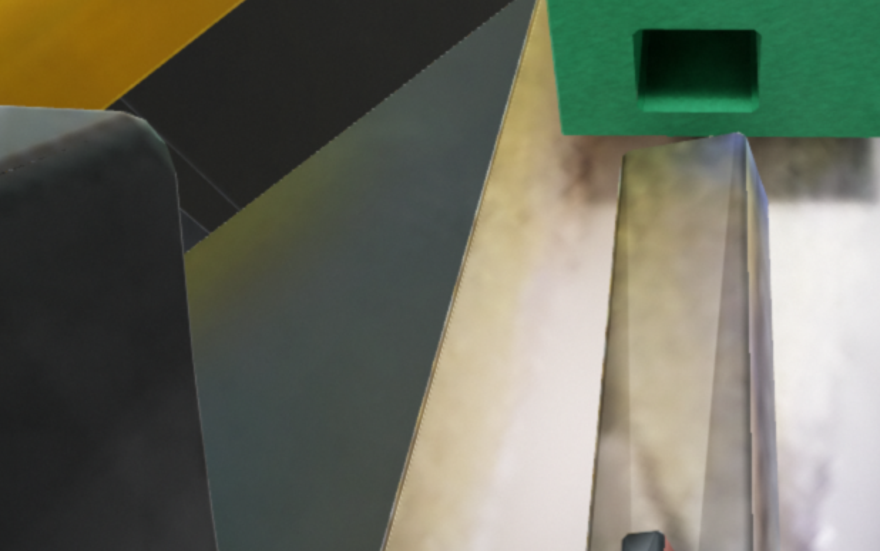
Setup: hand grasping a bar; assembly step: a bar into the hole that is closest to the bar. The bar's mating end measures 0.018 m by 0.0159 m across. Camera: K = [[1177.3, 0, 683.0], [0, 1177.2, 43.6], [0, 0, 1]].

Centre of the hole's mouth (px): (697, 71)
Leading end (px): (695, 174)
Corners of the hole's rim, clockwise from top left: (632, 29), (761, 29), (758, 112), (637, 111)
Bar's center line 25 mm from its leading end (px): (692, 320)
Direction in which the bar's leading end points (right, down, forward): [0.03, -0.67, 0.75]
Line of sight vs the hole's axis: 42°

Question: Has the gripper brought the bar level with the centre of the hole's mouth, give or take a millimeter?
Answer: No
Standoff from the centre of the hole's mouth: 17.0 mm
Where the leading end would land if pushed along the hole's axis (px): (697, 92)

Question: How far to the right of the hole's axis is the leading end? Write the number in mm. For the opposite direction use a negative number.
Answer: 0.2

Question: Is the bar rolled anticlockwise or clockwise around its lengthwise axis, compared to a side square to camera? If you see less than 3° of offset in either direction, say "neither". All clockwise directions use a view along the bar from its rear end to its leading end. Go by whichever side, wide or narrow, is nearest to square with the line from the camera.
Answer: Anticlockwise

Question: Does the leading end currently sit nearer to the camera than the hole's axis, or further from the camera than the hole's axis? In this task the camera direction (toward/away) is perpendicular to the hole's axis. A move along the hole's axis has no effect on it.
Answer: Further

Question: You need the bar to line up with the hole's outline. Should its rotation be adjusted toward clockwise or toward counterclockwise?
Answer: It should be adjusted toward clockwise.

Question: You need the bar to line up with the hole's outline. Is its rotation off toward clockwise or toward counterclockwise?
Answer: It's off toward counterclockwise.

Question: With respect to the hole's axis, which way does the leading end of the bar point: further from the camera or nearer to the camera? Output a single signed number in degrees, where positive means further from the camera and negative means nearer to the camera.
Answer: -1
